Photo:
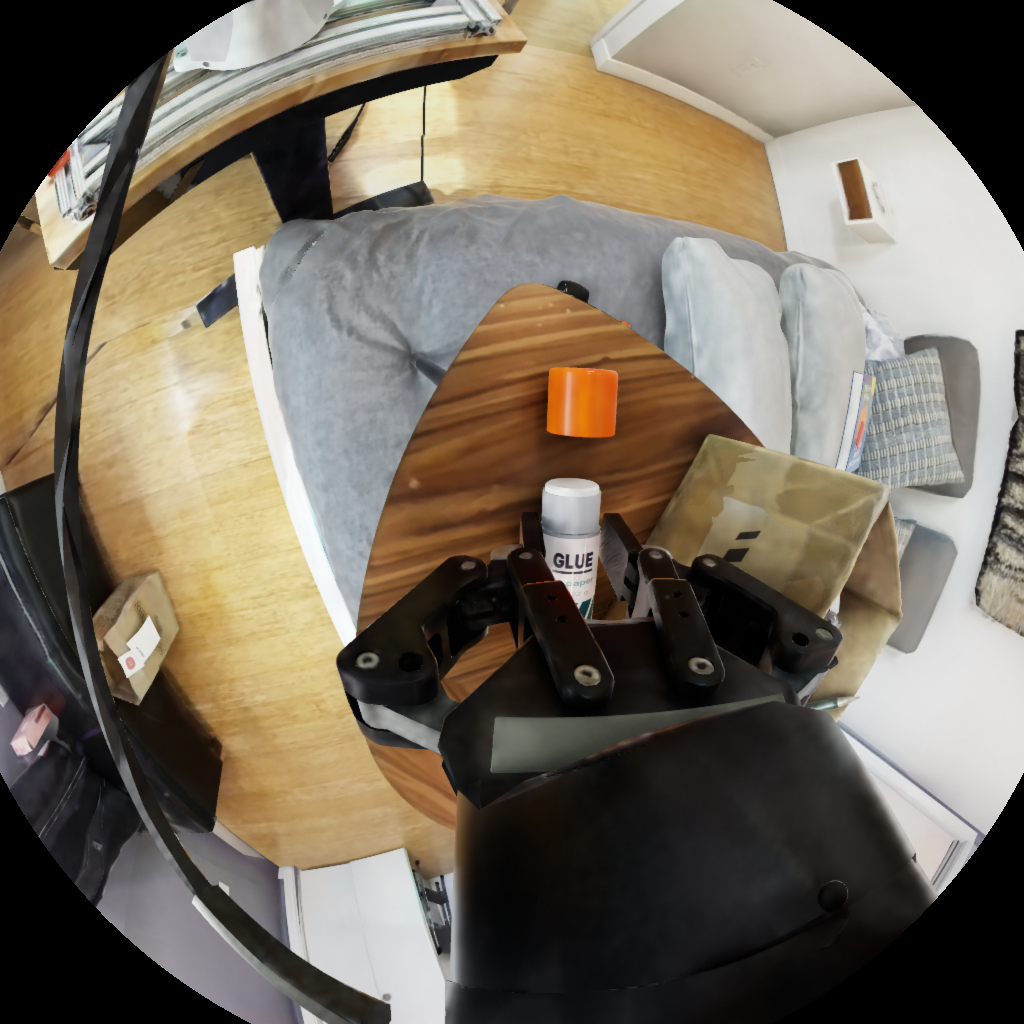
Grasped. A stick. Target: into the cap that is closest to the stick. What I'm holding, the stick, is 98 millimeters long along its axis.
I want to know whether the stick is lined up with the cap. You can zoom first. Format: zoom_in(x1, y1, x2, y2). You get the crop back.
zoom_in(430, 330, 700, 600)
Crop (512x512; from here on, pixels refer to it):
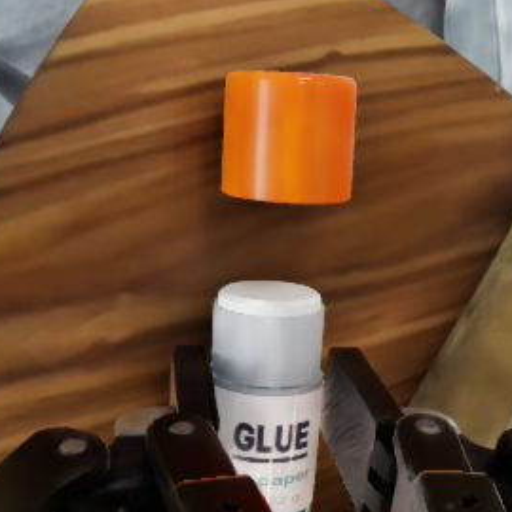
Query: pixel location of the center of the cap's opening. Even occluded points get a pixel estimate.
(286, 193)
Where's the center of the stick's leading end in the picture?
(270, 289)
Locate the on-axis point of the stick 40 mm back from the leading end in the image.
(260, 457)
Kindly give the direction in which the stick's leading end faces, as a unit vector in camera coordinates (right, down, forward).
[0.01, -0.96, -0.29]
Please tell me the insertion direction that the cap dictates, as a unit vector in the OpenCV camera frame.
[0.01, -0.94, -0.33]
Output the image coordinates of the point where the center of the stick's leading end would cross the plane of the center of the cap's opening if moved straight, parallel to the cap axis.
(275, 192)
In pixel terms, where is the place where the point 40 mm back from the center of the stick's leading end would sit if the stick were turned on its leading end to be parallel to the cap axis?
(258, 453)
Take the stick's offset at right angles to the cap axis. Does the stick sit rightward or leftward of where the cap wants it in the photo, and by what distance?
Leftward, 2 mm
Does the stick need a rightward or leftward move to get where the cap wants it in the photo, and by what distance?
Rightward, 2 mm
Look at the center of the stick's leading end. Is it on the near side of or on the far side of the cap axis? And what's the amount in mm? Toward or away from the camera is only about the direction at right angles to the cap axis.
Hard to tell from this view: probably between 11 mm to the near side and 3 mm to the far side. I'd look again from closer, or from another side.
